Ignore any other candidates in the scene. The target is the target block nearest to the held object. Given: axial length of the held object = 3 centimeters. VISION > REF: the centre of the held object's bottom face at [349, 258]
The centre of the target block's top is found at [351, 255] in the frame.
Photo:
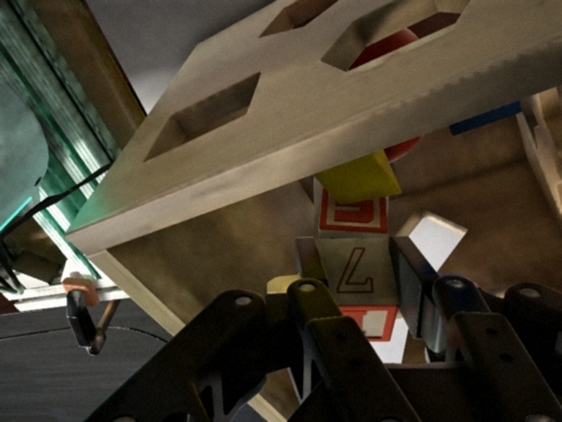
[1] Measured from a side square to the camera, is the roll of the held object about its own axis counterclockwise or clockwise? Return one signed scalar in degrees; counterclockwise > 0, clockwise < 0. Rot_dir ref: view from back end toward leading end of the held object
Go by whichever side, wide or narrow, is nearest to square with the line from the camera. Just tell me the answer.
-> -5

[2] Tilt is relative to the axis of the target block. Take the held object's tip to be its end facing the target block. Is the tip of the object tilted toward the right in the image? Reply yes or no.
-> no

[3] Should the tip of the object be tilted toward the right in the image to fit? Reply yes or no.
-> yes

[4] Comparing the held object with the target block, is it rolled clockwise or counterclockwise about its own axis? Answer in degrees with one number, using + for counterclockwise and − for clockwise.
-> 1

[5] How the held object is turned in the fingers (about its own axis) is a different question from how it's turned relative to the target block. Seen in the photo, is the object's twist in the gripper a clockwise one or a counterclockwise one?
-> It's a counterclockwise twist.

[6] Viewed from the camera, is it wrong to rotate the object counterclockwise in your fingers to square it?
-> Yes

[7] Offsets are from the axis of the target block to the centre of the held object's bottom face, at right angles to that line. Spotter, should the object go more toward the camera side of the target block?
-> No

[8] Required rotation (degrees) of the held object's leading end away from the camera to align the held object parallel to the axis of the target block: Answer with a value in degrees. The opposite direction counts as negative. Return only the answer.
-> 9
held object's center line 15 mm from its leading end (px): [351, 290]
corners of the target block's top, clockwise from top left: [317, 228], [388, 232], [381, 279], [317, 275]
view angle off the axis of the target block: 46°
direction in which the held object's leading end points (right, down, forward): [0.04, -0.76, 0.65]
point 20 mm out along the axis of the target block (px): [350, 290]
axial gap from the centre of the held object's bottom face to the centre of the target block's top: 11.4 mm
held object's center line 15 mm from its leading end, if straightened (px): [348, 286]
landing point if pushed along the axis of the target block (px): [350, 239]
